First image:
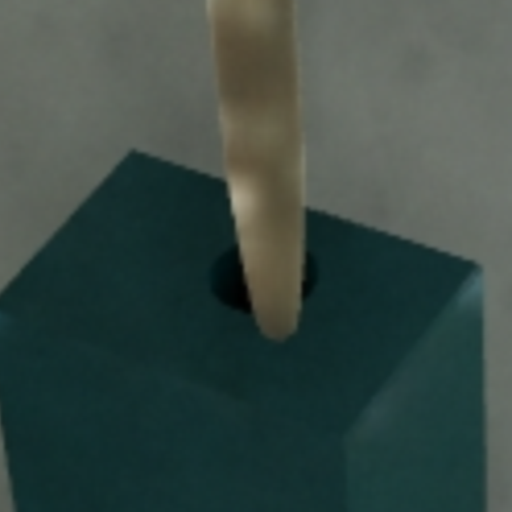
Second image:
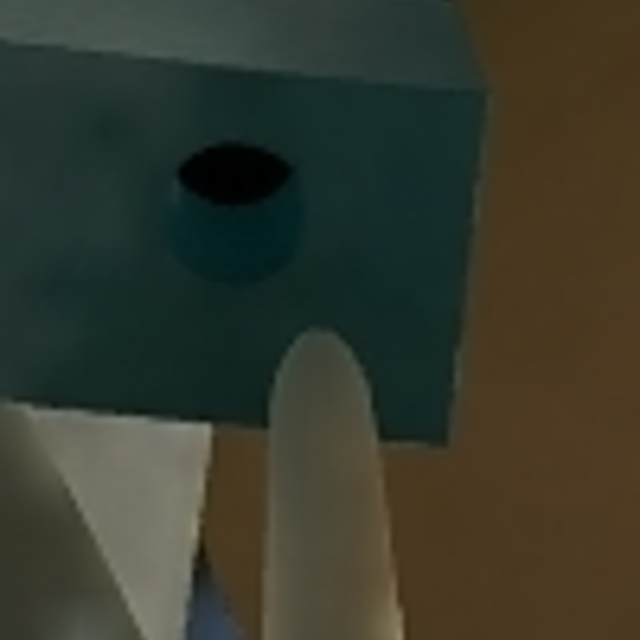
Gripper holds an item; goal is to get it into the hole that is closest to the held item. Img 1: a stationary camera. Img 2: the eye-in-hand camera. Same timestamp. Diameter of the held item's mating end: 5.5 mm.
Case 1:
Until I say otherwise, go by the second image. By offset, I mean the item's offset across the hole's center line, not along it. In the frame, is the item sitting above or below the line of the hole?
Below
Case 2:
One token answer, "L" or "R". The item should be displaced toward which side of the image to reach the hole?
L
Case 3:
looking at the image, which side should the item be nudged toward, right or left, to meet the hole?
left
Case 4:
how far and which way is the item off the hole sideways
5 mm right
